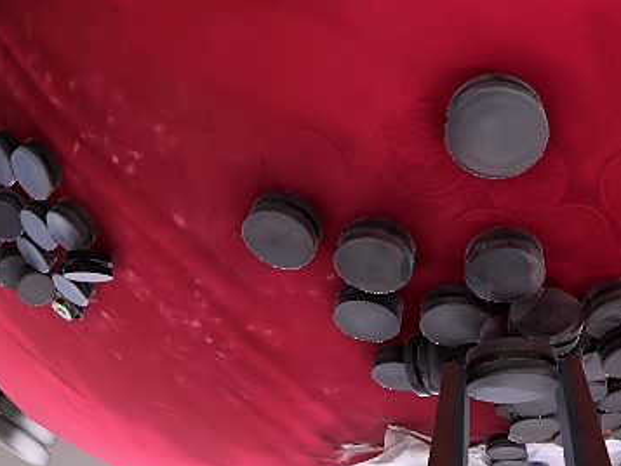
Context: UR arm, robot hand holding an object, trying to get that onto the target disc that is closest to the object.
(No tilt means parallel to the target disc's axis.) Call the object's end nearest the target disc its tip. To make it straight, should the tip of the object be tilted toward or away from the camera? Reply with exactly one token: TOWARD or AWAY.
AWAY
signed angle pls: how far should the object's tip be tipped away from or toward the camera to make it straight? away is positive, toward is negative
+9°
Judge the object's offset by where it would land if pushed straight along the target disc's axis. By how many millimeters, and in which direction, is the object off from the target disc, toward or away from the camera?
5.0 mm away from the camera
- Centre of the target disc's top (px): (505, 277)
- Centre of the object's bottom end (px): (511, 356)
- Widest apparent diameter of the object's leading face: 91 px
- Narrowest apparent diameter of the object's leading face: 36 px
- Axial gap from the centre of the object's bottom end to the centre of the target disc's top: 35.3 mm
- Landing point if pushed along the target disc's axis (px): (507, 285)
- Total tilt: 9 degrees
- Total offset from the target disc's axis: 5.0 mm
